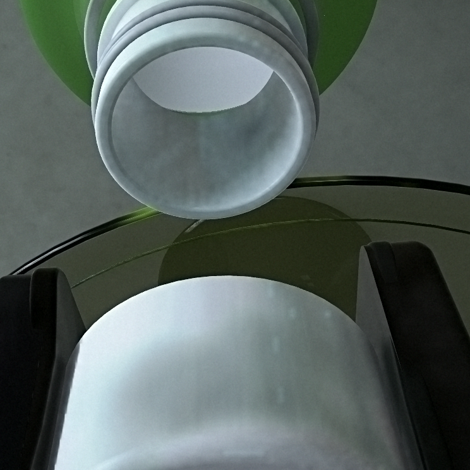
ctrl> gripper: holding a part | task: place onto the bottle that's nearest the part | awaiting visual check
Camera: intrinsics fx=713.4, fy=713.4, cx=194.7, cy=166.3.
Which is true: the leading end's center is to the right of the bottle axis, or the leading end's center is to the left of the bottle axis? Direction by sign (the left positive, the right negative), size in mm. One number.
0
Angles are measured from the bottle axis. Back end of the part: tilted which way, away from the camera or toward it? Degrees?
Toward the camera, 4°
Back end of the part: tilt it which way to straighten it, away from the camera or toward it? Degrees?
Away from the camera, 4°
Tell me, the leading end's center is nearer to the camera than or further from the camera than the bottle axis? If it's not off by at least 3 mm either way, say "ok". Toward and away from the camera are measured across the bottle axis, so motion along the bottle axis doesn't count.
Further
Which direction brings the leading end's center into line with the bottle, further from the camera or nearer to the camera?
Nearer
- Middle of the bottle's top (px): [205, 135]
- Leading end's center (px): [222, 399]
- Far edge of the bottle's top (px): [211, 222]
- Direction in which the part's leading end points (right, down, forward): [-0.01, -0.51, 0.86]
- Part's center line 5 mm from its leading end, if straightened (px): [225, 446]
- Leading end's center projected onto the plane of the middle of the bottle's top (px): [211, 219]
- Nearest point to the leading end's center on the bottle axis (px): [215, 304]
